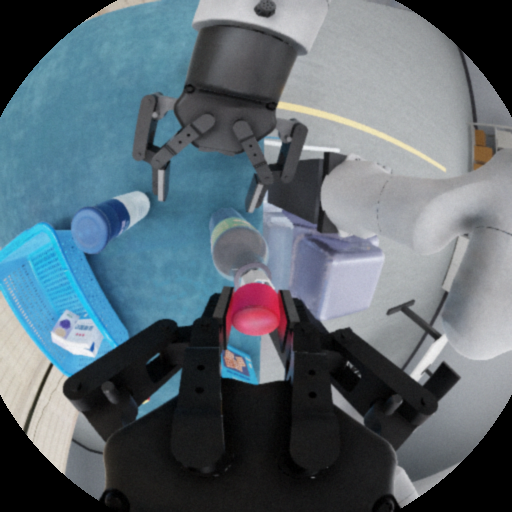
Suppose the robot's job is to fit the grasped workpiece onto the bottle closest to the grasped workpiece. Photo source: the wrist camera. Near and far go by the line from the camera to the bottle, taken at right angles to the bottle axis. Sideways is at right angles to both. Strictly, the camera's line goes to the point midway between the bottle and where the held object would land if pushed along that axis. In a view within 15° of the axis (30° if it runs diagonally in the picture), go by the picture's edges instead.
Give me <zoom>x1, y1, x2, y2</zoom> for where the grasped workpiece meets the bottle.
<zoom>210, 230, 310, 330</zoom>
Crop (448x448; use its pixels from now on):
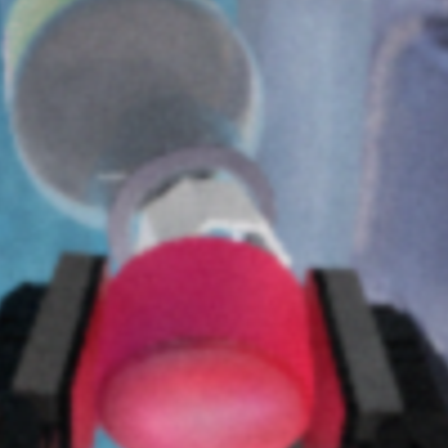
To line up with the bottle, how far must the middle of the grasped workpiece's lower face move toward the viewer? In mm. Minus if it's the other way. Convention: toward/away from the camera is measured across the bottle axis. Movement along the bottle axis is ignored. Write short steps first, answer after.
Leading end at (204, 314), bottle at (221, 281)
Gap along the axis ≈ 17.7 mm
Pushed straight on, it lands at (177, 253)
Its miss has a component of 43.4 px toward the viewer
Scale that way ≈ 4.9 px/mm
Offset = 43.4 / 4.9 = 8.9 mm
Final answer: -8.9
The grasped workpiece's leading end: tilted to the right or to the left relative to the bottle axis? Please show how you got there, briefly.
Leading end at (204, 314)
10 mm back along its center line: (203, 364)
If it were straight, that would be at (222, 354)
The difference has a component of 21.1 px to the left
At about 7.21 px/mm, that's 21.1 / 7.21 = 2.9 mm
Its back end leans asin(2.9 / 10) = 17° that way, so its leading end points to the right
Final answer: right
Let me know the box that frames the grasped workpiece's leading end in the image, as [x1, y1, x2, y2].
[103, 236, 306, 380]
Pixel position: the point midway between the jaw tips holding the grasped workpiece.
(204, 340)
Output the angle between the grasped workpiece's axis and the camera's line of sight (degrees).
44°
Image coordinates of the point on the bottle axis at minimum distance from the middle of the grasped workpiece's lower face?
(251, 342)
